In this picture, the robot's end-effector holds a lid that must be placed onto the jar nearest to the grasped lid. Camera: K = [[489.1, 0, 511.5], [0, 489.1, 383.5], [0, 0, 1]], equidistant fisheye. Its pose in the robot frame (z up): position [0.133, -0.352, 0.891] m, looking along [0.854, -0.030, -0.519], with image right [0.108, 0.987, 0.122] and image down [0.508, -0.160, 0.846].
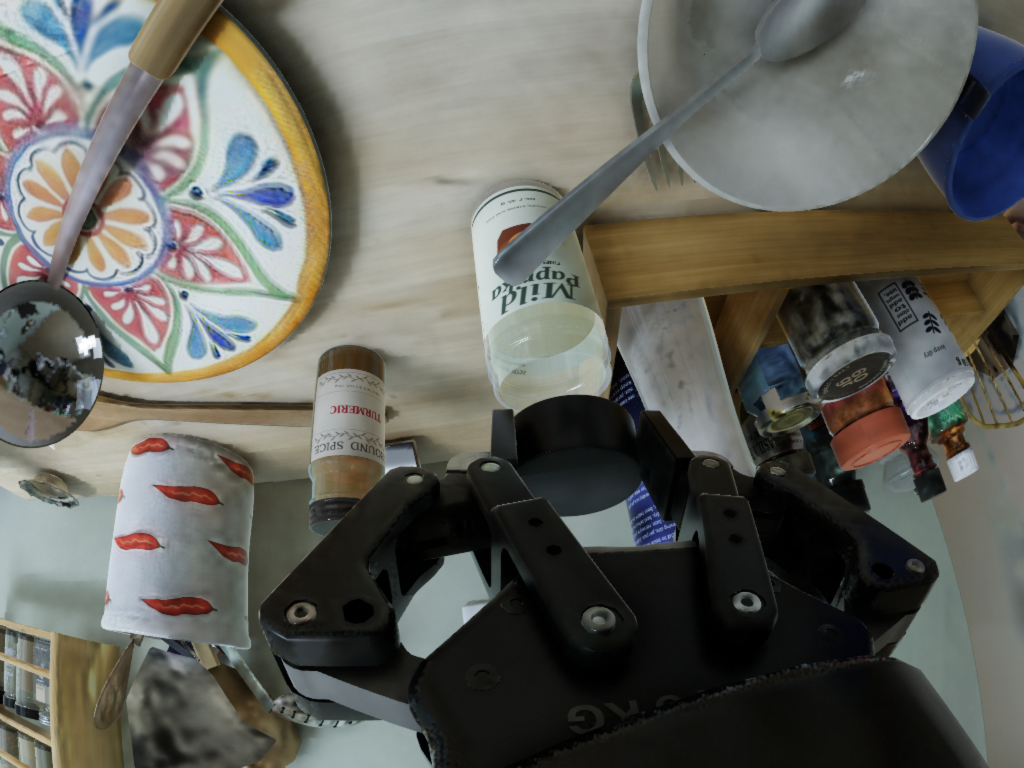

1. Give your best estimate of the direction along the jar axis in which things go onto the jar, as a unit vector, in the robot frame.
[0.00, 0.00, -1.00]

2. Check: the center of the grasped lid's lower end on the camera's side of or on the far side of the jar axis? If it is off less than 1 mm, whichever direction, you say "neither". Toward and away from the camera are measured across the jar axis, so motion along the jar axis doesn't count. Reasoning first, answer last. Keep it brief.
Leading end at (569, 437), jar at (553, 386)
Gap along the axis ≈ 15.7 mm
Pushed straight on, it lands at (562, 400)
Its miss has a component of 15.4 px away from the camera
Scale that way ≈ 1.3 px/mm
Offset = 15.4 / 1.3 = 11.8 mm
Answer: far side

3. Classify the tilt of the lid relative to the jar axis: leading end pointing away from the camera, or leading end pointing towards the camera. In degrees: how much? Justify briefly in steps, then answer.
If it were straight, the lid would be seen about 66° from end-on
It's seen about 55° from end-on
Its tail end leans 66 - 55 = 11° towards the camera, so its leading end points away from the camera
Answer: away, 11°

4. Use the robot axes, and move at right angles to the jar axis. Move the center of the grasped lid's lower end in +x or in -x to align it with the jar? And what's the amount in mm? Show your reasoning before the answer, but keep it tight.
Move right ≈ -2.0 mm, along [-0.07, 1.00, 0.00]
Move away from the camera ≈ -11.8 mm, along [1.00, 0.07, 0.00]
x: -2.0 × -0.07 + -11.8 × 1.0 = -11.7 mm
Answer: -x, 11.7 mm

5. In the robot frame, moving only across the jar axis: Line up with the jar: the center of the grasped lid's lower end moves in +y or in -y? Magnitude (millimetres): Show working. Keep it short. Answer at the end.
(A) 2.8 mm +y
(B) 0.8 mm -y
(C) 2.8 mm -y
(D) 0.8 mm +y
Move right ≈ -2.0 mm, along [-0.07, 1.00, 0.00]
Move away from the camera ≈ -11.8 mm, along [1.00, 0.07, 0.00]
y: -2.0 × 1.0 + -11.8 × 0.07 = -2.8 mm
Answer: C

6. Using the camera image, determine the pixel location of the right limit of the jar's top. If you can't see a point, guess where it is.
(613, 374)

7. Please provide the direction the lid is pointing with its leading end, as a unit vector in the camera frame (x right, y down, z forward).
[-0.02, -0.74, 0.67]

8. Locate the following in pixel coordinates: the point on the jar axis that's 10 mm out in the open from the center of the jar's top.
(558, 410)
